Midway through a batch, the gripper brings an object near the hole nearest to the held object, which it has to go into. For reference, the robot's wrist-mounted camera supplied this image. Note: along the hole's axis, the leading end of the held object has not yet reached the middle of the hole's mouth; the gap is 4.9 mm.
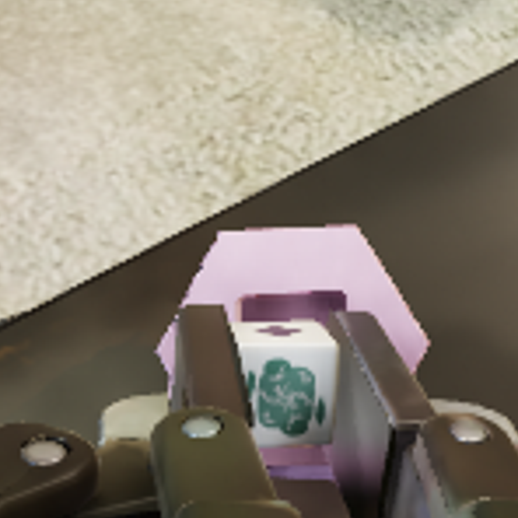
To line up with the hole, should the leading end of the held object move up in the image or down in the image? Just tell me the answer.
up
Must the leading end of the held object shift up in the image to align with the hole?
yes
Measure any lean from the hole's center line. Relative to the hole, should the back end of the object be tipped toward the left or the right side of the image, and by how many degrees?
Toward the left side, 12 degrees
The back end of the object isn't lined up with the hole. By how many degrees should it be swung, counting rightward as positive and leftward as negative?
-12°
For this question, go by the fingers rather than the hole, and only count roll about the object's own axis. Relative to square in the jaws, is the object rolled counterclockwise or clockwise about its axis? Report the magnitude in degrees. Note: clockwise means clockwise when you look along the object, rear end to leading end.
counterclockwise, 2 degrees
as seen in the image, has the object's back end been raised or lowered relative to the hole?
it's been lowered.
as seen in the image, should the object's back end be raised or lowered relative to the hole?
it should be raised.
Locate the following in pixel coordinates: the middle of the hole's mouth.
[292, 348]
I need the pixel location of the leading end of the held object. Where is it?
[267, 369]
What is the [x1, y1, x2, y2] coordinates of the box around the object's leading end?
[216, 319, 319, 418]
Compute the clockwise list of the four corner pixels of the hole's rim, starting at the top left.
[234, 293], [345, 289], [349, 403], [238, 406]
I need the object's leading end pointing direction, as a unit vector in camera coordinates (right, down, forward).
[0.00, -0.24, 0.97]
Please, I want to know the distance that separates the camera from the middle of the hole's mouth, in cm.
18.4 cm
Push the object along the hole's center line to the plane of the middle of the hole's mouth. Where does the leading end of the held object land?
[269, 368]
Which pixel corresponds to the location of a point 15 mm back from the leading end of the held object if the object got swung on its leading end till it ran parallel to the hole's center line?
[261, 374]
